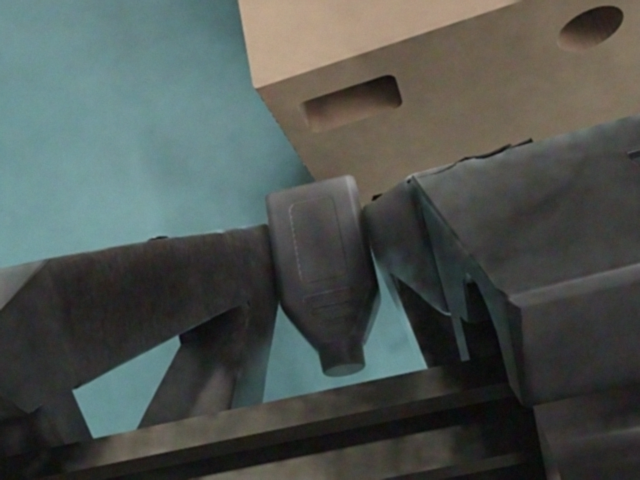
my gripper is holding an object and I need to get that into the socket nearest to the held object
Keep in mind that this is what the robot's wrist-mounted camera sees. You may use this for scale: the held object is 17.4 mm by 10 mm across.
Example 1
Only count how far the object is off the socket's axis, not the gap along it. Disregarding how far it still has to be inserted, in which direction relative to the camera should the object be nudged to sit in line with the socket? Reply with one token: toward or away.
toward
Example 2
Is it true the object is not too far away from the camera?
No
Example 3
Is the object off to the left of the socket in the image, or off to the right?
It's off to the left.
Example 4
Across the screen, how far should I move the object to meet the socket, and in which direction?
11.0 mm to the right
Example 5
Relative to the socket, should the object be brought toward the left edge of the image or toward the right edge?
It should be brought toward the right edge.
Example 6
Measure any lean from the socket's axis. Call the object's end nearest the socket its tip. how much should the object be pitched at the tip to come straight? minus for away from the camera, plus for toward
+4°
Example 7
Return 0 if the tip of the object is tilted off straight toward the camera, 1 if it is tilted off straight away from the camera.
1
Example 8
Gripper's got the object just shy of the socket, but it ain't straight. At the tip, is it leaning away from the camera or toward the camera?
Away
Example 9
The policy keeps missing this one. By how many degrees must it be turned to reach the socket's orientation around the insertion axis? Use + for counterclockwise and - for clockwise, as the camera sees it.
7°
